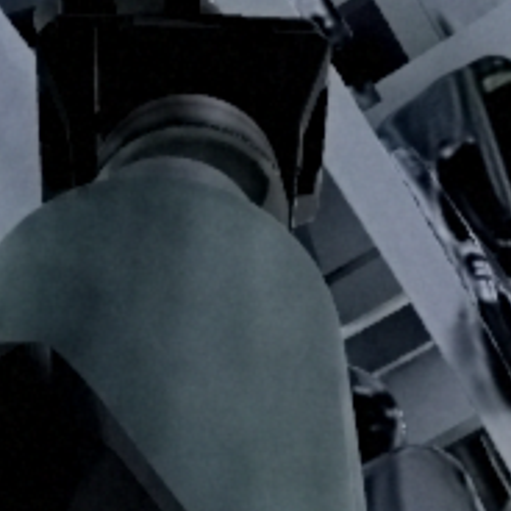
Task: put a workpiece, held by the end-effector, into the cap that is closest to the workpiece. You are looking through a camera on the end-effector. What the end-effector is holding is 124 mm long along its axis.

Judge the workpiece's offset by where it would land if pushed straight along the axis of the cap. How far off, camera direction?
2.4 mm too close to the camera.

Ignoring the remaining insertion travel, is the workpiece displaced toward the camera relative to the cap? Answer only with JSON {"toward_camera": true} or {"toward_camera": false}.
{"toward_camera": true}

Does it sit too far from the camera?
No.

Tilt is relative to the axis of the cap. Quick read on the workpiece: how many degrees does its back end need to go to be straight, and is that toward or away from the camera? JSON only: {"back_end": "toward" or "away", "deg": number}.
{"back_end": "toward", "deg": 2}

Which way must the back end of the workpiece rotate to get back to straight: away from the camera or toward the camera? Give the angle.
Toward the camera, 2°

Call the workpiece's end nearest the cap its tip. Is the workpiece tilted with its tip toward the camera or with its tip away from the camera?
It's tilted 2° with its tip toward the camera.

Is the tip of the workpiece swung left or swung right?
It's swung right.

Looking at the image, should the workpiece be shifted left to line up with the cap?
No

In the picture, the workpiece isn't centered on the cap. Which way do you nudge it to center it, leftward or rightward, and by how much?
Rightward, 4.3 mm

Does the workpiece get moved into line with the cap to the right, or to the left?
right
